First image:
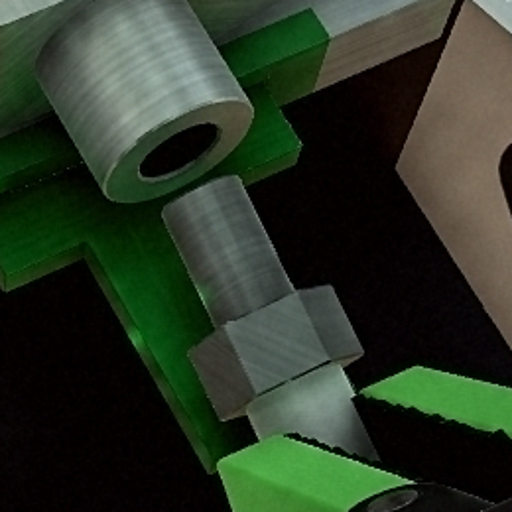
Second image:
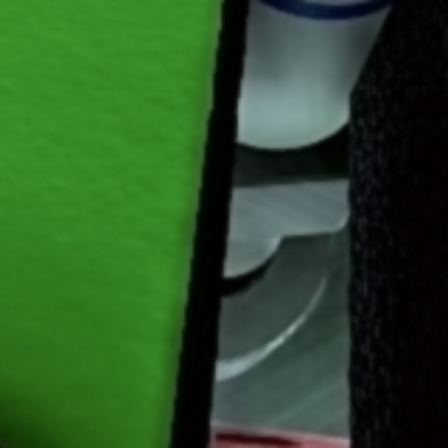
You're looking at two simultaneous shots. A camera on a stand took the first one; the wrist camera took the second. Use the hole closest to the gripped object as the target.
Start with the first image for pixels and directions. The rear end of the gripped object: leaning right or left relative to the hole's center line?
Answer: Left
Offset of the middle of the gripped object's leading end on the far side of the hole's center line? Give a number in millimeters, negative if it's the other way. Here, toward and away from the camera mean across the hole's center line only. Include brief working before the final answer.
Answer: Leading end at (198,193), hole at (179,152)
Gap along the axis ≈ 5.6 mm
Pushed straight in, it lands at (175,154)
Its miss has a component of 0.2 px to the far side
Scale that way ≈ 3.08 px/mm
Offset = 0.2 / 3.08 = 0.1 mm
So: 0.1
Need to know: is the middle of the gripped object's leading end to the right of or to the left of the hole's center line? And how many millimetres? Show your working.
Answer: Leading end at (198,193), hole at (179,152)
Gap along the axis ≈ 5.6 mm
Pushed straight in, it lands at (175,154)
Its miss has a component of 4.4 px left
Scale that way ≈ 8.63 px/mm
Offset = 4.4 / 8.63 = 0.5 mm
So: 0.5 mm left
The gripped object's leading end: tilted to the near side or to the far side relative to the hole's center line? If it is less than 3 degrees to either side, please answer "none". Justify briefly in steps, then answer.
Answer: If it were straight, the gripped object would be seen about 70° from end-on
It's seen about 79° from end-on
Its rear end leans 79 - 70 = 9° to the far side, so its leading end points to the near side
So: Near side
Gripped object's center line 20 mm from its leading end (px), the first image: (273,348)
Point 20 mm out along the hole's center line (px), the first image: (263,294)
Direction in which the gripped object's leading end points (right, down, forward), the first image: [-0.42, -0.89, 0.15]
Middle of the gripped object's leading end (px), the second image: (218,213)
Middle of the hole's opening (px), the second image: (206,230)
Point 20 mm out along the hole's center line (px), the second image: (227,168)
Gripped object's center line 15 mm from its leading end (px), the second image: (247,126)
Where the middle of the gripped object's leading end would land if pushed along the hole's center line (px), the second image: (212,228)
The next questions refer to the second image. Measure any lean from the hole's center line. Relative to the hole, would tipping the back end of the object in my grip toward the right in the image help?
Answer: No
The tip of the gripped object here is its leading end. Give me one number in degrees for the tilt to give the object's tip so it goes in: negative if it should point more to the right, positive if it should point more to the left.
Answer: -3°
